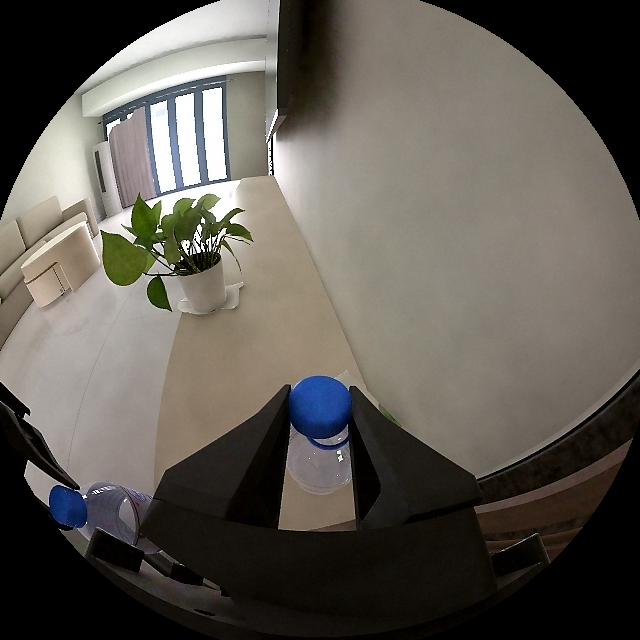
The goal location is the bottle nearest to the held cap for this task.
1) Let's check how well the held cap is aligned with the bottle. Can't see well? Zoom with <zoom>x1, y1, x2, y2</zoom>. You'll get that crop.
<zoom>250, 360, 370, 480</zoom>
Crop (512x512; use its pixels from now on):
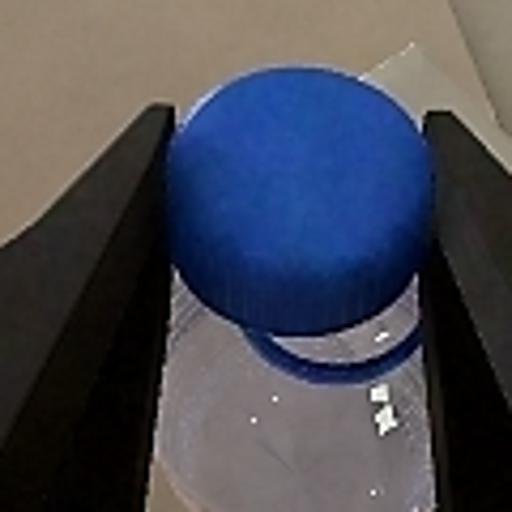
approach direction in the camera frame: [-0.03, 0.73, 0.68]
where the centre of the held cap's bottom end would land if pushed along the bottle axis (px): (293, 273)
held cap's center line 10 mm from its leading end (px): (298, 176)
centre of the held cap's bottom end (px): (296, 226)
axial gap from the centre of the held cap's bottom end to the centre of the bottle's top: 15.1 mm
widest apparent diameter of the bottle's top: 197 px
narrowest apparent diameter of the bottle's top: 175 px

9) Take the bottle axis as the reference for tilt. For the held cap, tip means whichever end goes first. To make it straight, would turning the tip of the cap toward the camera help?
No
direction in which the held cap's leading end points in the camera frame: [-0.03, 0.83, 0.56]
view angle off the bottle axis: 22.9°
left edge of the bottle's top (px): (243, 236)

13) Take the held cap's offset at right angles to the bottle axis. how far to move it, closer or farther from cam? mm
farther, 4.3 mm

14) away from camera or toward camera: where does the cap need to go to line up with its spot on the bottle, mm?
away from camera, 4.3 mm
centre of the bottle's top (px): (342, 248)
